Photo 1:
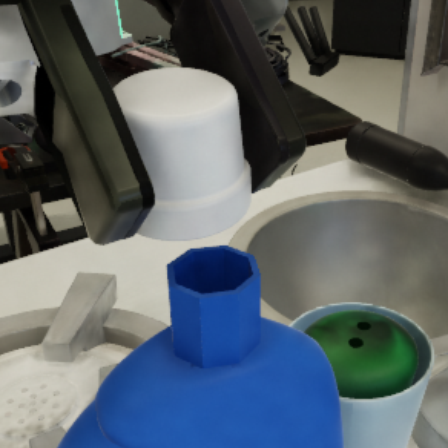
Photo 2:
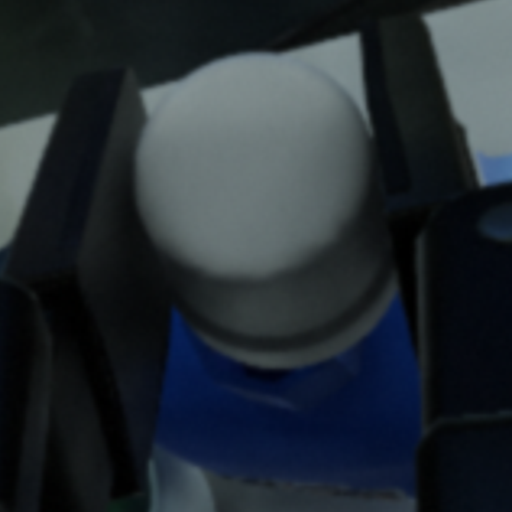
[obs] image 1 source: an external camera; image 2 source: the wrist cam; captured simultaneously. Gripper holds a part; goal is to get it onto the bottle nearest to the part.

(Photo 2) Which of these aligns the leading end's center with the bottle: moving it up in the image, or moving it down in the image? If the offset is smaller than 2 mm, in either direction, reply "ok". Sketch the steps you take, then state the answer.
Leading end at (284, 241), bottle at (263, 306)
Gap along the axis ≈ 19.7 mm
Pushed straight on, it lands at (316, 277)
Its miss has a component of 27.0 px up in the image
Scale that way ≈ 8.83 px/mm
Offset = 27.0 / 8.83 = 3.1 mm
So: down

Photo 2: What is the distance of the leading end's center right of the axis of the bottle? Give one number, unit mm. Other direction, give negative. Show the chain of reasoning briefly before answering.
Leading end at (284, 241), bottle at (263, 306)
Gap along the axis ≈ 19.7 mm
Pushed straight on, it lands at (316, 277)
Its miss has a component of 52.5 px right
Scale that way ≈ 8.4 px/mm
Offset = 52.5 / 8.4 = 6.2 mm
So: +6.2

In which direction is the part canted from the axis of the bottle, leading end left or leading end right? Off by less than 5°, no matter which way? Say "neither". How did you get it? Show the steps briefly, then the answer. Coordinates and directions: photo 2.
Leading end at (284, 241)
20 mm back along its center line: (254, 171)
If it were straight, that would be at (241, 193)
The difference has a component of 12.8 px right
At about 10.96 px/mm, that's 12.8 / 10.96 = 1.2 mm
Its back end leans asin(1.2 / 20) = 3° that way, so its leading end points left
So: neither

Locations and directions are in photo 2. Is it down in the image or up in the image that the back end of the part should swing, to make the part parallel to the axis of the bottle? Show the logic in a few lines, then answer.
Leading end at (284, 241)
20 mm back along its center line: (254, 171)
If it were straight, that would be at (241, 193)
The difference has a component of 21.8 px up in the image
At about 11.14 px/mm, that's 21.8 / 11.14 = 2.0 mm
Its back end leans asin(2.0 / 20) = 6° that way, so its leading end points down in the image
So: down
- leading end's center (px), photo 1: (184, 200)
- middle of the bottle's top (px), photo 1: (213, 269)
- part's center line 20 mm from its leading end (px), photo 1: (175, 106)
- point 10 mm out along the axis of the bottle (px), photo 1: (211, 229)
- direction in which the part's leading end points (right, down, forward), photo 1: [-0.08, 0.81, 0.58]
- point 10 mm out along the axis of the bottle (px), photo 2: (245, 290)
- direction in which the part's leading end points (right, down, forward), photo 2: [0.13, 0.53, 0.84]
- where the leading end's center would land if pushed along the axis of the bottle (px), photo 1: (189, 284)
